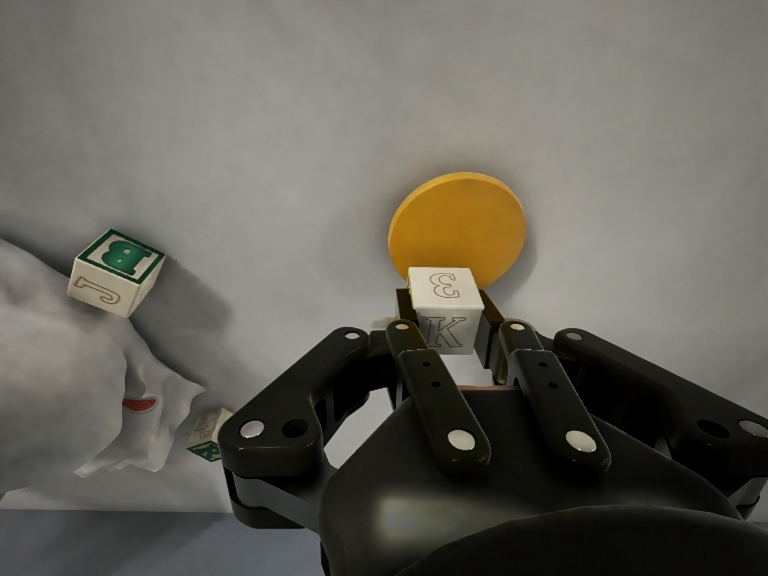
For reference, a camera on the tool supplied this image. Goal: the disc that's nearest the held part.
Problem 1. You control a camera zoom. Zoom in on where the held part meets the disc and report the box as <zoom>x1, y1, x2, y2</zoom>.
<zoom>240, 40, 600, 400</zoom>
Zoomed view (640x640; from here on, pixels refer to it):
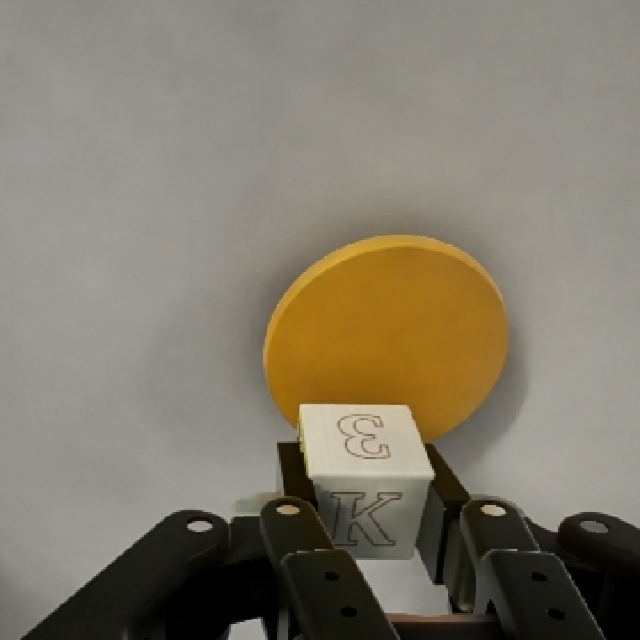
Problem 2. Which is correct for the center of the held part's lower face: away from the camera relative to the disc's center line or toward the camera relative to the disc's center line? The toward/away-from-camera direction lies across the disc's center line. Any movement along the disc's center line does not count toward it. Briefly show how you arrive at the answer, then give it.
Leading end at [347, 446], disc at [386, 363]
Gap along the axis ≈ 18.2 mm
Pushed straight on, it lands at [339, 408]
Its miss has a component of 30.8 px away from the camera
Scale that way ≈ 2.68 px/mm
Offset = 30.8 / 2.68 = 11.5 mm
Final answer: Away
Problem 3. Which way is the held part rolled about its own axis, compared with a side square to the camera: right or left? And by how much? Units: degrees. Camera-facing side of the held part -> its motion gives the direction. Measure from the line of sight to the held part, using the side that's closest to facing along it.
Right, 17 degrees
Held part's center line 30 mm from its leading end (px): [364, 519]
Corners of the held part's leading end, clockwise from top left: [299, 401], [409, 403], [391, 486], [292, 485]
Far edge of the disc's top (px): [407, 451]
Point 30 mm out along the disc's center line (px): [407, 426]
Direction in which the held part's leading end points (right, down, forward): [-0.02, -0.60, 0.80]
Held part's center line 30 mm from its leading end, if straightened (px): [364, 522]
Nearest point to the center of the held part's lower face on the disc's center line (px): [398, 399]
